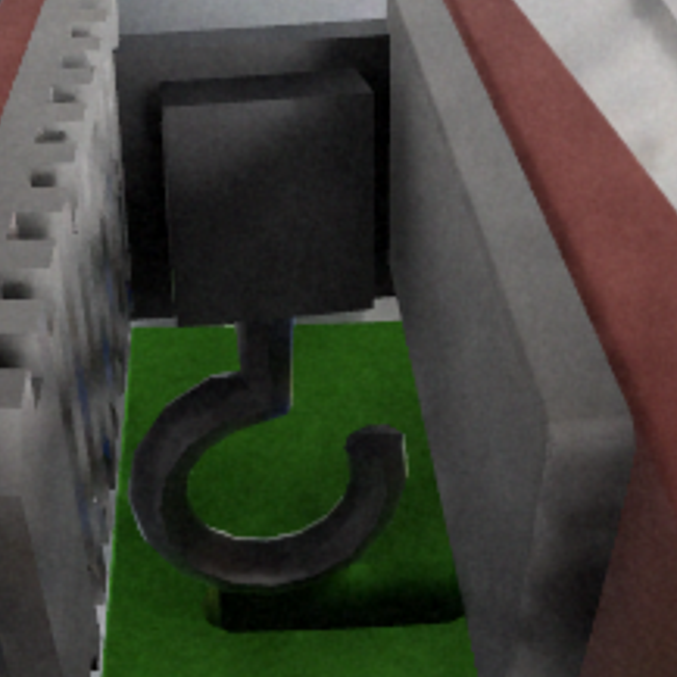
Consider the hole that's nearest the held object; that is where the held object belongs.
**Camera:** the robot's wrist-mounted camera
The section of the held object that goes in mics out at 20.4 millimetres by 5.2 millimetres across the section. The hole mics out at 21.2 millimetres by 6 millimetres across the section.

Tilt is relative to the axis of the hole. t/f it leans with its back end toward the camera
false
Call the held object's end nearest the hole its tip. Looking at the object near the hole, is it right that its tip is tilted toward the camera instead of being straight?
Yes
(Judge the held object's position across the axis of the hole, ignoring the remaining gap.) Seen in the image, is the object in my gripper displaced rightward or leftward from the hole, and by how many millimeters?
Leftward, 5.0 mm
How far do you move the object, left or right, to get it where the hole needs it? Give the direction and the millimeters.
5.0 mm right
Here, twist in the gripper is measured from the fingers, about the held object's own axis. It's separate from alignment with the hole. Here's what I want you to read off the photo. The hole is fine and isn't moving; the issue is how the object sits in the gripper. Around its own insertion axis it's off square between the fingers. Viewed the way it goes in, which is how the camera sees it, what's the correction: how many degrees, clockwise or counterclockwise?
6 degrees clockwise
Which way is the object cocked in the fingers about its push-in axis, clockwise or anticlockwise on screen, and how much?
anticlockwise, 6°
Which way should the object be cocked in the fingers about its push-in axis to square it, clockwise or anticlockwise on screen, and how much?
clockwise, 6°
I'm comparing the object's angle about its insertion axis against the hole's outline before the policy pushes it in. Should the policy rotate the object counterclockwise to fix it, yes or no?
No.
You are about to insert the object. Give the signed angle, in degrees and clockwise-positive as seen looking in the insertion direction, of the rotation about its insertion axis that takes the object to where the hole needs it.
+7°
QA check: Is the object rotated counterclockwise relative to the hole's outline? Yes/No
Yes
